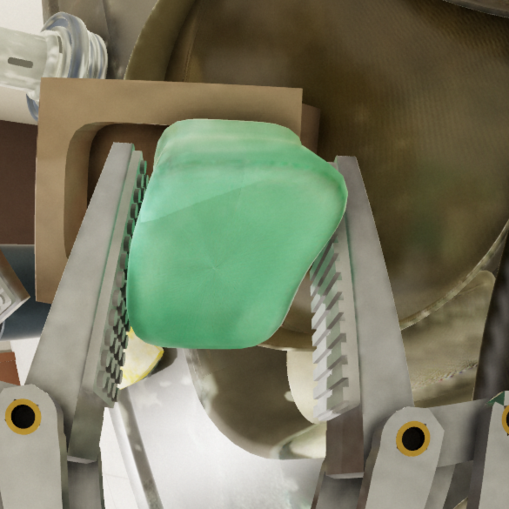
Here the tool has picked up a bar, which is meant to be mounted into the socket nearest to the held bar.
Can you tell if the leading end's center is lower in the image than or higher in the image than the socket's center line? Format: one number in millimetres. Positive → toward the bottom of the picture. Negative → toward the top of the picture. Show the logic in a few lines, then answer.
Leading end at x=226, y=204, socket at x=130, y=205
Gap along the axis ≈ 3.7 mm
Pushed straight in, it lands at x=226, y=202
Its miss has a component of 4.2 px toward the top of the picture
Scale that way ≈ 3.44 px/mm
Offset = 4.2 / 3.44 = 1.2 mm
=> -1.2
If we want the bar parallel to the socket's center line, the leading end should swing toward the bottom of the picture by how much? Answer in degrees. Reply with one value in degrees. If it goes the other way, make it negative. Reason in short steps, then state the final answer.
Leading end at x=226, y=204
30 mm back along its center line: x=227, y=243
If it were straight, that would be at x=225, y=227
The difference has a component of 15.8 px toward the bottom of the picture
At about 4.6 px/mm, that's 15.8 / 4.6 = 3.4 mm
Its tail end leans asin(3.4 / 30) = 7° that way, so its leading end points toward the top of the picture
=> 7
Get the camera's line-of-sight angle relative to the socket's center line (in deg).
16
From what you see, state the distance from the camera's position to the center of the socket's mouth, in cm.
13.1 cm
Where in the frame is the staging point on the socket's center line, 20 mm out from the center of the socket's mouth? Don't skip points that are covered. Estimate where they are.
x=113, y=218
